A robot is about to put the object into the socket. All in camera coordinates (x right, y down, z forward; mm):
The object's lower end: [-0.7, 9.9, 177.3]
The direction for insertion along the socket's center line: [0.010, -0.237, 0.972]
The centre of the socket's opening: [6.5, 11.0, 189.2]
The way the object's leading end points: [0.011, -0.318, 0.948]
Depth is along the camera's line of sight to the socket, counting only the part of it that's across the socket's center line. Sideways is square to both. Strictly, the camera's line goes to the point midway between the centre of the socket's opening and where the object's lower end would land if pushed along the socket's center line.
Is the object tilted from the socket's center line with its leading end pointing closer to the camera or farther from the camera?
closer
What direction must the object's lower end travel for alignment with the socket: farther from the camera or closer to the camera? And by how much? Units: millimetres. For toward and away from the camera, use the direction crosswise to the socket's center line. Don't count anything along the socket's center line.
farther, 4.0 mm
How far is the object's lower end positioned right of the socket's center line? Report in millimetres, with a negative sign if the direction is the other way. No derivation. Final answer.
-7.0
